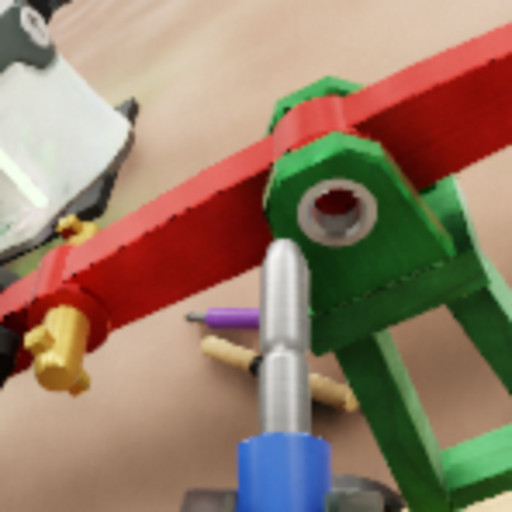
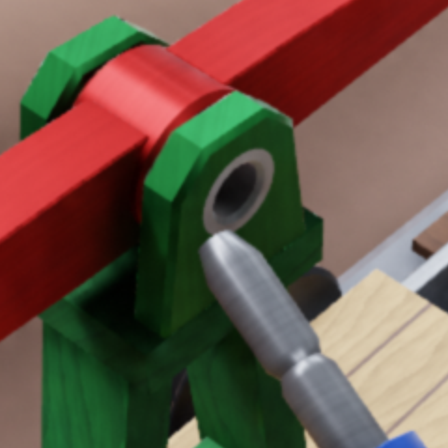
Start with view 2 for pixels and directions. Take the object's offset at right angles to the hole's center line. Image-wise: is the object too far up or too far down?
Too far down
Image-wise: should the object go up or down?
Up
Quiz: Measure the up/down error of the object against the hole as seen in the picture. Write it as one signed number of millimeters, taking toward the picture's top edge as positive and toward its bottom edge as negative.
-6.3 mm
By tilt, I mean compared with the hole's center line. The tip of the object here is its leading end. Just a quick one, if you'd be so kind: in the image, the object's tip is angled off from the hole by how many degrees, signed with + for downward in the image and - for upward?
-21°
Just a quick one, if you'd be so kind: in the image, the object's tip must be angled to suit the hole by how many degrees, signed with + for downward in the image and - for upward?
+21°
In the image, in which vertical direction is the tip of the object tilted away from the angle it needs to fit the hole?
Up
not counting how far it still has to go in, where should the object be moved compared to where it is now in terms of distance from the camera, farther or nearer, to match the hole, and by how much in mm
farther, 5.8 mm
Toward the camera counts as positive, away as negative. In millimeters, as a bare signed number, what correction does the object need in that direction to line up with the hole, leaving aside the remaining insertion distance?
-5.8
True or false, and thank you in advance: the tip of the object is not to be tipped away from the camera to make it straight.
False
